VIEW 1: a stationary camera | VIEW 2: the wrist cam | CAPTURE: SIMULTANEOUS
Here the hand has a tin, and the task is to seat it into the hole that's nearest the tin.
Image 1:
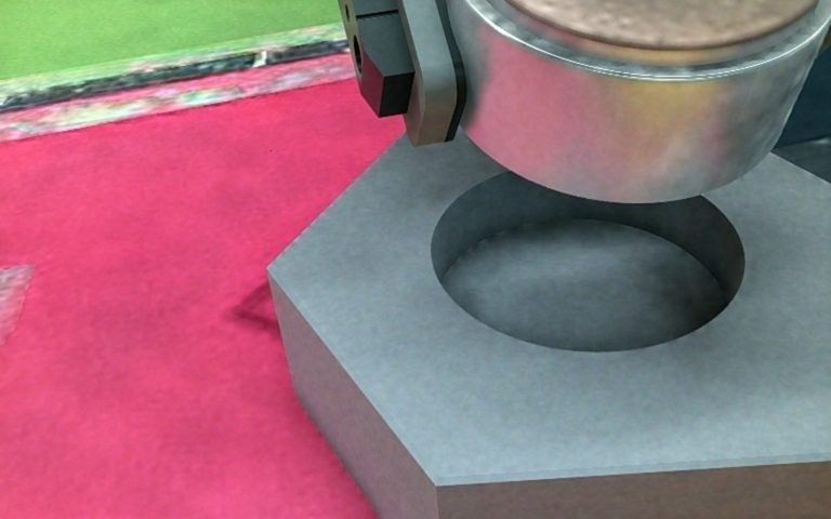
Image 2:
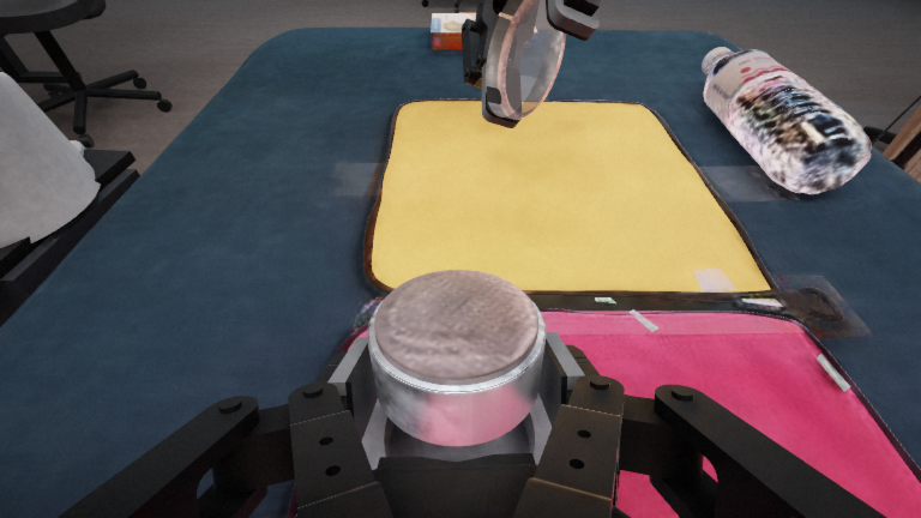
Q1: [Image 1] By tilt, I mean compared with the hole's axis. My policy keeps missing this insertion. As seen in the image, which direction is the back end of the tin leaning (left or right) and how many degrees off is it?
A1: Right, 6 degrees

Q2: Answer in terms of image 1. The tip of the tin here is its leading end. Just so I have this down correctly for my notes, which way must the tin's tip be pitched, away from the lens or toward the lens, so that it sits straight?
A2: Toward

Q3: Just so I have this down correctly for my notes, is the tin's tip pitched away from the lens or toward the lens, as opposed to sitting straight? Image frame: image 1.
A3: Away

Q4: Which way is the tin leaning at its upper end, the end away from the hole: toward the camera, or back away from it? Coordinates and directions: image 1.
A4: Toward the camera

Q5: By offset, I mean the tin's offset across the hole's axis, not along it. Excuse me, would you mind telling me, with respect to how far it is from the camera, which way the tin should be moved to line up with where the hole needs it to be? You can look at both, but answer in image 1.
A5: Farther from the camera

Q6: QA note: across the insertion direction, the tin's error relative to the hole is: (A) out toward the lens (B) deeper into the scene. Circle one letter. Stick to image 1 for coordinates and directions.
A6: A

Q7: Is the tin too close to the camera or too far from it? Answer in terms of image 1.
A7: Too close

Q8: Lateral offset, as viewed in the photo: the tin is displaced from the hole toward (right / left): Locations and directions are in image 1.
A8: Right

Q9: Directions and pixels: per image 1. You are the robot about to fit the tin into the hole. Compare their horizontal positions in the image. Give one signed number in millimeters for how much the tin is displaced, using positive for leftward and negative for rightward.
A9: -2.9 mm

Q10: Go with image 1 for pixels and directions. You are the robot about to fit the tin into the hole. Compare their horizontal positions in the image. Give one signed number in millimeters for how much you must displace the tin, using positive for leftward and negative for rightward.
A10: +2.9 mm
